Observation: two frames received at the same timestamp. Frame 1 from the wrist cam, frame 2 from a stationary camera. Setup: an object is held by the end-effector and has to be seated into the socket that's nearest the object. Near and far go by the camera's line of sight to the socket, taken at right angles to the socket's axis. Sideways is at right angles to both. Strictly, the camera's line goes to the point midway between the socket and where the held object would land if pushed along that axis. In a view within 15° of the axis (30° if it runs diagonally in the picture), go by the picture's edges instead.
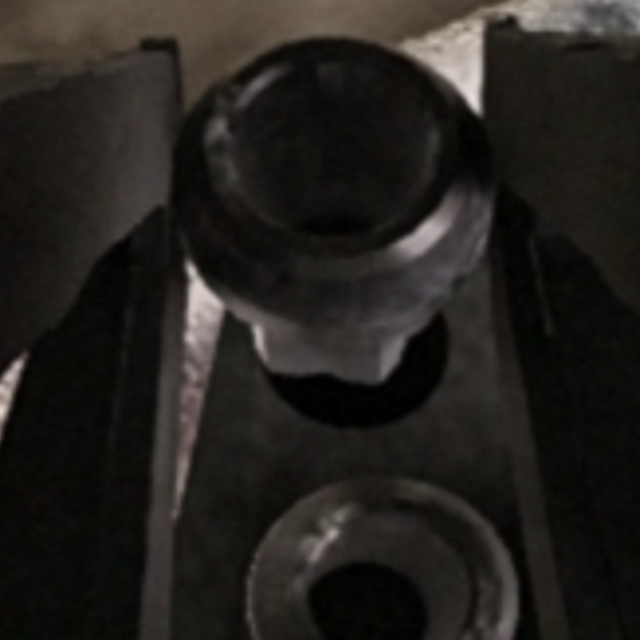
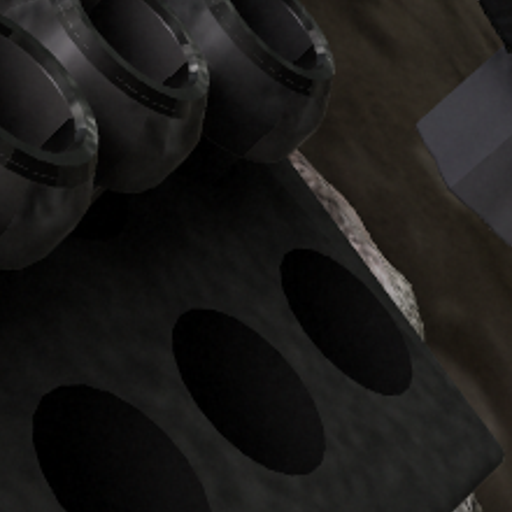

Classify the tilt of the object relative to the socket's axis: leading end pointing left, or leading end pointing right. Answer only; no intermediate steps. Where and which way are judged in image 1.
right
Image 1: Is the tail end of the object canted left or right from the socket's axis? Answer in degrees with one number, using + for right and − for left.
-4.4
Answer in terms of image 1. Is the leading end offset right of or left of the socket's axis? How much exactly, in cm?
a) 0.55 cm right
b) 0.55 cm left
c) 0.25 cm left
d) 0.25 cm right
c
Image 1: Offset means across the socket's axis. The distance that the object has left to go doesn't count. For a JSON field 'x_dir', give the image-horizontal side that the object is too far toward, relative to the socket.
left
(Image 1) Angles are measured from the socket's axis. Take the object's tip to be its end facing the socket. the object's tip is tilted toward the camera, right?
no
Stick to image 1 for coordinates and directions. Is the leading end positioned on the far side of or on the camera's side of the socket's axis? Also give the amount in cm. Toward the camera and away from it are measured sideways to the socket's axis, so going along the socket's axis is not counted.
0.29 cm to the camera's side
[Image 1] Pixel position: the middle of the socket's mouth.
[353, 340]
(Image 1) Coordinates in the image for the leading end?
[335, 294]
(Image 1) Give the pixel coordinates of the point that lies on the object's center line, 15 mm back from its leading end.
[333, 224]
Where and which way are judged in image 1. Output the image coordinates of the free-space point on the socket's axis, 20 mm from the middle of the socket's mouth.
[373, 265]
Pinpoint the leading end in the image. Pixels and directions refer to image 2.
[474, 184]
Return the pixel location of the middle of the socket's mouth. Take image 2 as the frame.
[346, 321]
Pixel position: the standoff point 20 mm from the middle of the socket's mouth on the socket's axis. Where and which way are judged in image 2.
[488, 202]
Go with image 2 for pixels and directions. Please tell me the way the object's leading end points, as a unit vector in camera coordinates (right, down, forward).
[-0.71, 0.58, 0.39]
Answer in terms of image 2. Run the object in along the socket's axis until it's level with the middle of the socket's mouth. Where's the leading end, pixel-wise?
[342, 296]
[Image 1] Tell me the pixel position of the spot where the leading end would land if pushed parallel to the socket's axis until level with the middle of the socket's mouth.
[321, 361]
